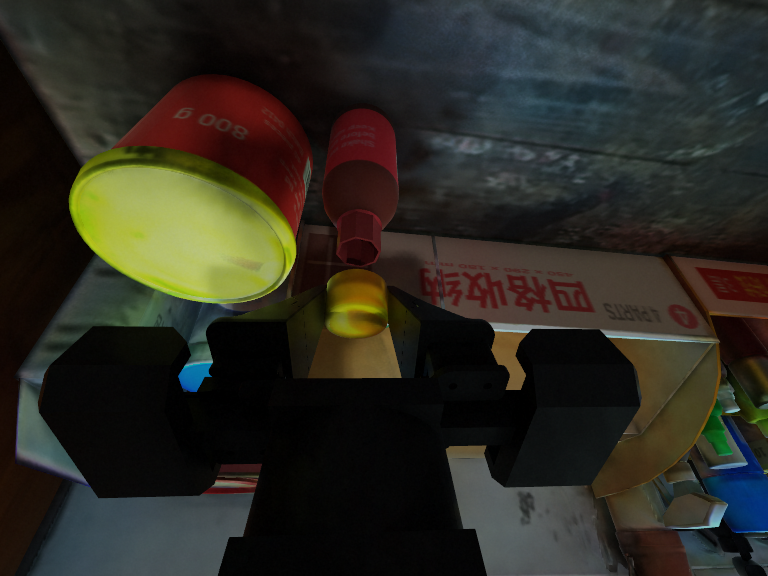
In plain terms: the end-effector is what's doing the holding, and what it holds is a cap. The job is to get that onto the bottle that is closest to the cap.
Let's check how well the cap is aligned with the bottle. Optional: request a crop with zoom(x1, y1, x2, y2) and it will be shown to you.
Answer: zoom(270, 230, 420, 380)
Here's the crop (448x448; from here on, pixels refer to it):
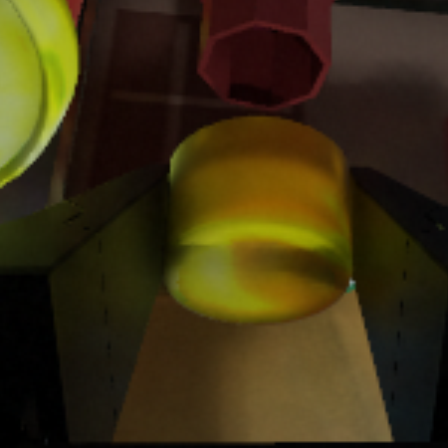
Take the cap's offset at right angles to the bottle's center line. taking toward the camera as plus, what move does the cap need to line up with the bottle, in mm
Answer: -5 mm
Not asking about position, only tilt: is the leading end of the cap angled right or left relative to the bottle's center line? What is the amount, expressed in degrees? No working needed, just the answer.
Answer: 1 degree left
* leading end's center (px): x=260, y=165
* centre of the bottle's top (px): x=264, y=68
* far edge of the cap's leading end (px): x=258, y=214
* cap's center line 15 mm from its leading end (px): x=258, y=230
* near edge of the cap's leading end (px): x=262, y=110
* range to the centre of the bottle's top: 22.1 cm
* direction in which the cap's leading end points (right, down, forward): [-0.02, -0.80, 0.60]
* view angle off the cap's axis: 53 degrees
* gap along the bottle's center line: 30 mm
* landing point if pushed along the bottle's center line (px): x=265, y=52
